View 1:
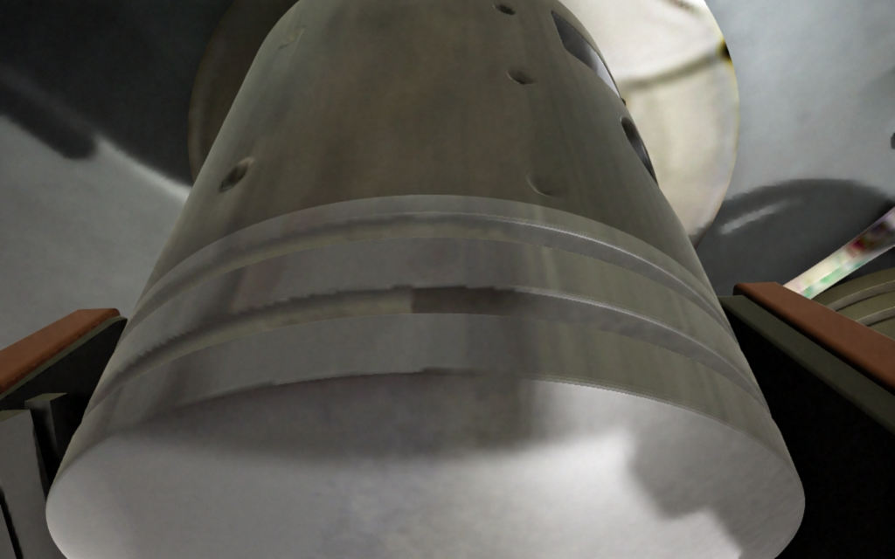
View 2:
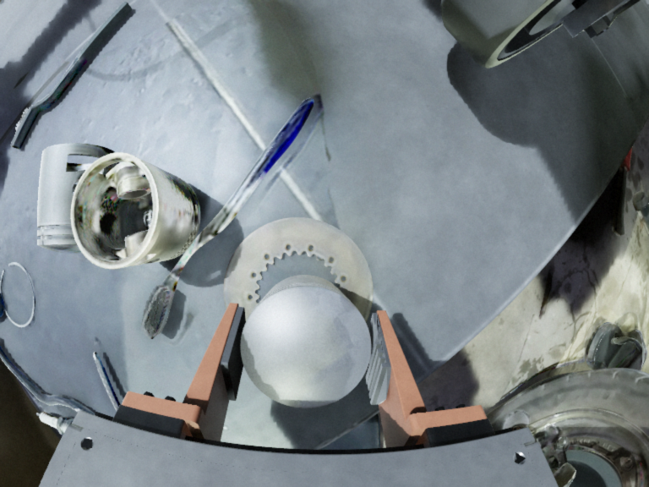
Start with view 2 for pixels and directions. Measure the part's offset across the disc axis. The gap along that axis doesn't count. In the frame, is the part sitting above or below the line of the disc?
Below

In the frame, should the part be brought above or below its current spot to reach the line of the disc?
Above

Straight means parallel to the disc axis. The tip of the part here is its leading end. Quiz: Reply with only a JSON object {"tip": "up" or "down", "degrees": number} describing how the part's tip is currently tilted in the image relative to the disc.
{"tip": "down", "degrees": 3}

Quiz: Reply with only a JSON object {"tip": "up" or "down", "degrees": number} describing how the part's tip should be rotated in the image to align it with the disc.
{"tip": "up", "degrees": 3}

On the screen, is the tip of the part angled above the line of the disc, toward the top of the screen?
No

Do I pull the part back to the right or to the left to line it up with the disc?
left

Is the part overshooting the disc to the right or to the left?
right

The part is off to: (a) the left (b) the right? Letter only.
b
